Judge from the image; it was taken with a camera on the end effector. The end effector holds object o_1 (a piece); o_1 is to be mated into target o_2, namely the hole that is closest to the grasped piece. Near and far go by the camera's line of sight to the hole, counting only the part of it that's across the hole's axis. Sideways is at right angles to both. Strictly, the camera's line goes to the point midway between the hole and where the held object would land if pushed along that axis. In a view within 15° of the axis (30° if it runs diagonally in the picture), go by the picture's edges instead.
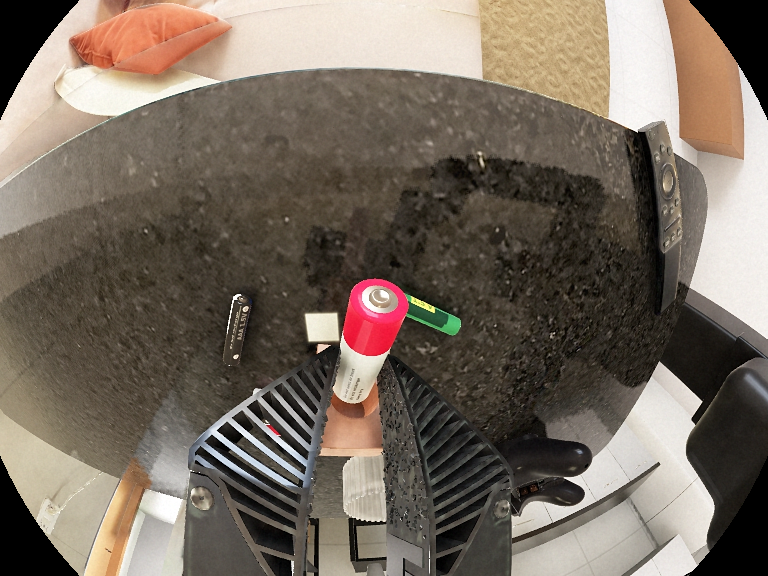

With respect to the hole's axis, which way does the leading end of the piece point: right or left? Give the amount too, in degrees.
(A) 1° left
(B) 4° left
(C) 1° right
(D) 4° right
D
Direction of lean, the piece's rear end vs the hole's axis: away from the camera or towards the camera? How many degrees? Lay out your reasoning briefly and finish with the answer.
If it were straight, the piece would be seen about 21° from end-on
It's seen about 26° from end-on
Its rear end leans 26 - 21 = 5° away from the camera, so its leading end points towards the camera
Answer: 5° away
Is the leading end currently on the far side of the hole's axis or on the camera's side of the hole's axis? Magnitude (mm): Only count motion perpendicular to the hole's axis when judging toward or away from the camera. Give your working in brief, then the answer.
Leading end at [351, 386], hole at [354, 393]
Gap along the axis ≈ 4.3 mm
Pushed straight in, it lands at [349, 389]
Its miss has a component of 1.4 px away from the camera
Scale that way ≈ 2.42 px/mm
Offset = 1.4 / 2.42 = 0.6 mm
Answer: 0.6 mm to the far side
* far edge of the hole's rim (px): [365, 373]
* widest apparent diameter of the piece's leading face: 38 px
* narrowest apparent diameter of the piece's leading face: 33 px
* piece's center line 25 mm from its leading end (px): [362, 352]
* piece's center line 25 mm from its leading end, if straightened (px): [364, 359]
